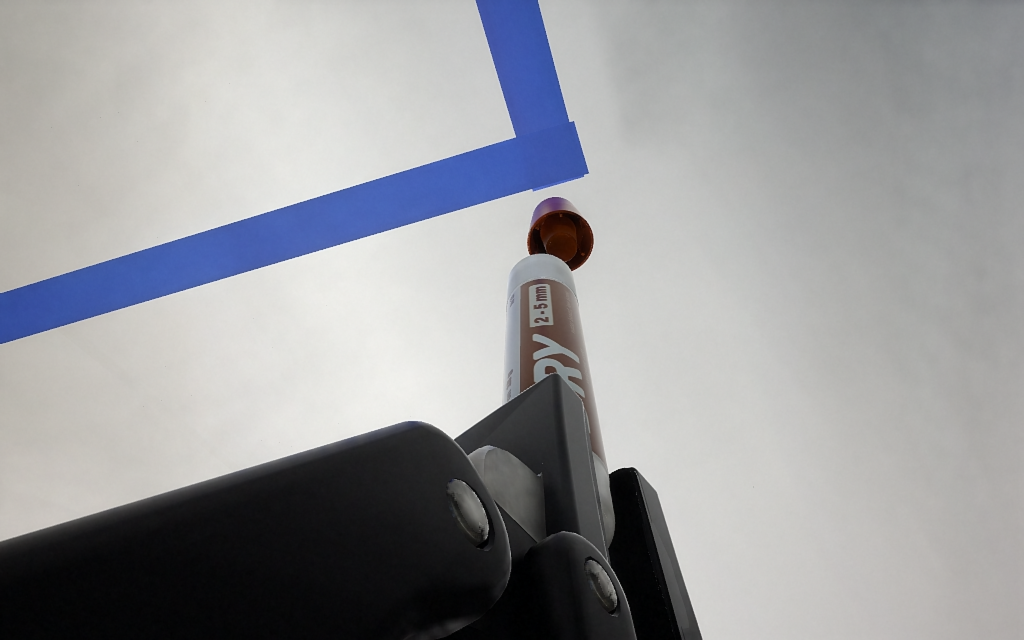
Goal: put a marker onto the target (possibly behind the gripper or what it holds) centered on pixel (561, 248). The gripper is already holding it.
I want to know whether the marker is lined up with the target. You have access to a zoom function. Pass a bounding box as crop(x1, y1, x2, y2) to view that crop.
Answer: crop(430, 190, 600, 360)
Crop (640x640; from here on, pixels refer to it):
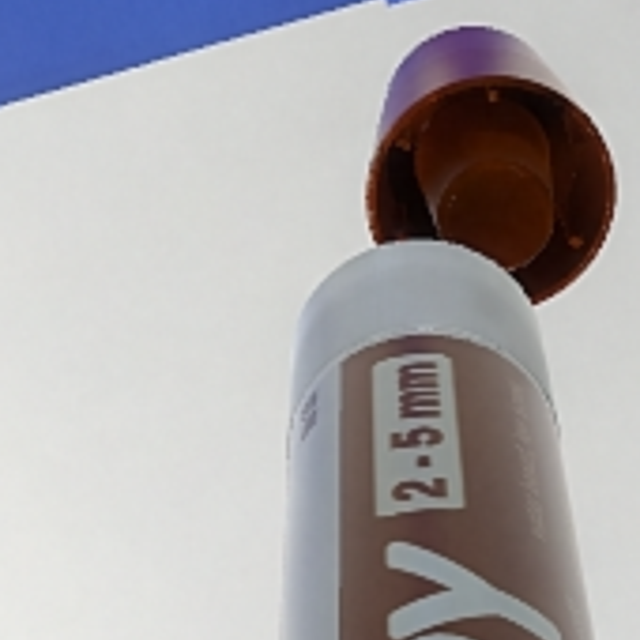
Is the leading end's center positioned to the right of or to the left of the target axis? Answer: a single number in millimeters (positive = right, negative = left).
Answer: -7.3
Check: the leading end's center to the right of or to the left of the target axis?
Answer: Left
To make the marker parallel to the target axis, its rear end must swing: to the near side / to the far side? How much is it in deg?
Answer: 0°
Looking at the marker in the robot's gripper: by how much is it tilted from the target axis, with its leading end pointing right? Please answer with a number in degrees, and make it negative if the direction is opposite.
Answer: 1
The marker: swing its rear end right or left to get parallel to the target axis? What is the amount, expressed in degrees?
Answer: 1° right
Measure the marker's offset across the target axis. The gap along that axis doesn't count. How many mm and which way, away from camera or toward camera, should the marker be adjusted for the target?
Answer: 4.1 mm toward the camera.
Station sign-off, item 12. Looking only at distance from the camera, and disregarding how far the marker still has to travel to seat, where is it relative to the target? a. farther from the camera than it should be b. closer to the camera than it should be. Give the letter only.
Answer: a
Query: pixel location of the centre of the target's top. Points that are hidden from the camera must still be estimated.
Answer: (496, 220)
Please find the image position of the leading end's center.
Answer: (417, 355)
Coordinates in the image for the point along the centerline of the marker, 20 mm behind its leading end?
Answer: (425, 478)
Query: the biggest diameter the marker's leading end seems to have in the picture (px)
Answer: 252
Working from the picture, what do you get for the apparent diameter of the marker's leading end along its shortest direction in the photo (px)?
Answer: 231
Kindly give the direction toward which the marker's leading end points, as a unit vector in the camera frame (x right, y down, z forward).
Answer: [0.01, -0.44, 0.90]
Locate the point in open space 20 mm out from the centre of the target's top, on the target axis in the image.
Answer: (519, 318)
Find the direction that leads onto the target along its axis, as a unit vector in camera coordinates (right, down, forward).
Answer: [-0.01, -0.42, 0.91]
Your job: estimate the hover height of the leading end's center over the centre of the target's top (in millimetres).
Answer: 13.2
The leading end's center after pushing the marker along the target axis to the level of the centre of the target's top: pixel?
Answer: (408, 289)
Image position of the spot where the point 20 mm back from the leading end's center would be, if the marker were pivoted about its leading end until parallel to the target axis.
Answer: (432, 475)
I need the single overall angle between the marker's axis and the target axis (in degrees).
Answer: 1
